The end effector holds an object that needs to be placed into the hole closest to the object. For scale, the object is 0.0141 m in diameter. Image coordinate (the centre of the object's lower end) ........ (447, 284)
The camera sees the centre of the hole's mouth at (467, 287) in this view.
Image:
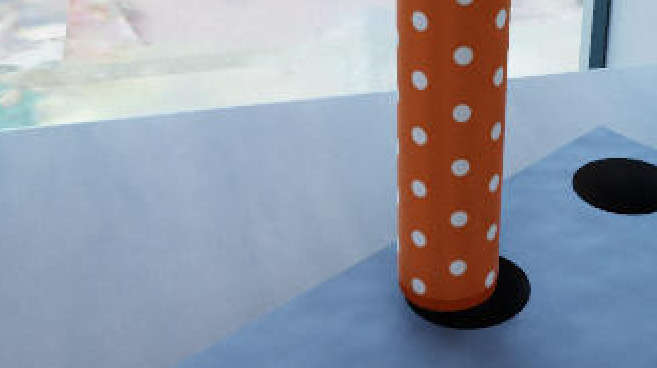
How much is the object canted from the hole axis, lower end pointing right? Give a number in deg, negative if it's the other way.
-0.8
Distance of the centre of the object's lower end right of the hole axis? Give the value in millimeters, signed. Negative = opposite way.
-2.8
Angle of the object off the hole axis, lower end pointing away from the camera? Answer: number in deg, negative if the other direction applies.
-3.1
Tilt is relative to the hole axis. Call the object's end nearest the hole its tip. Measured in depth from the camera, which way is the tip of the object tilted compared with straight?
Toward the camera
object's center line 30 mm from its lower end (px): (451, 92)
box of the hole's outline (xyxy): [403, 250, 530, 329]
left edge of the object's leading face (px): (398, 284)
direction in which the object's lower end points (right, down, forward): [-0.06, 0.89, 0.46]
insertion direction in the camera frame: [-0.05, 0.86, 0.51]
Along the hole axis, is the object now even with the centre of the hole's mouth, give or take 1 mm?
yes
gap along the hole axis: 1.0 mm
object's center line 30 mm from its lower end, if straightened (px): (447, 98)
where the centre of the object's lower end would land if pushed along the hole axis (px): (447, 290)
